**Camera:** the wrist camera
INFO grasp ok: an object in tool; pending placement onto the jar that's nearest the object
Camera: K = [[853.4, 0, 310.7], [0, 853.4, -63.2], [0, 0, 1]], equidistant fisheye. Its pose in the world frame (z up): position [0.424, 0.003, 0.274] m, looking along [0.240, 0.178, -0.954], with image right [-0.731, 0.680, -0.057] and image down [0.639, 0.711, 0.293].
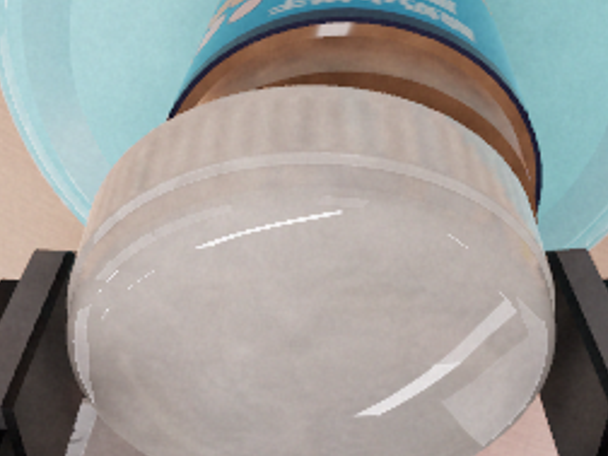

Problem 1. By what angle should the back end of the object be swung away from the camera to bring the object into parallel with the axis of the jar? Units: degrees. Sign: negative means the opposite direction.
-6
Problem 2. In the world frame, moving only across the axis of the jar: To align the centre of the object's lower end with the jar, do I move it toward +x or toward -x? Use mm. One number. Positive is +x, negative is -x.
-4.3
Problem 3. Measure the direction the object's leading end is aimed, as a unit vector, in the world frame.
[-0.03, -0.12, -0.99]
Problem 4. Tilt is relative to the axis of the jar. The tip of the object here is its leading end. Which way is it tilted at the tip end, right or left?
left
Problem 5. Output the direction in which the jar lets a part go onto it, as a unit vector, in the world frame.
[0.00, 0.00, -1.00]
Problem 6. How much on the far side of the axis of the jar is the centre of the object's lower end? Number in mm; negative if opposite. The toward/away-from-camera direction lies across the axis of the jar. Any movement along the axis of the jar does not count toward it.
0.8
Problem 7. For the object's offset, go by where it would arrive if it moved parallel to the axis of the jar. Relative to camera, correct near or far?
Near
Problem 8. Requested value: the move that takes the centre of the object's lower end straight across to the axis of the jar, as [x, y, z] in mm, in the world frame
[-4.3, 3.2, 0.0]
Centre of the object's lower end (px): (310, 268)
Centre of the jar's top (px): (346, 241)
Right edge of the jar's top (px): (536, 247)
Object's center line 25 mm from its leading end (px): (311, 396)
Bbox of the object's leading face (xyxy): [89, 83, 533, 397]
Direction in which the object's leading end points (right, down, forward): [0.00, -0.40, 0.92]
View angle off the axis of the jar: 37°
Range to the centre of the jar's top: 14.0 cm
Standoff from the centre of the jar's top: 6.5 mm
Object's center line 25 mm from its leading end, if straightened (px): (300, 383)
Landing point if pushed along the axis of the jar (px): (313, 243)
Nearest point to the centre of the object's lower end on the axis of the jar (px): (345, 266)
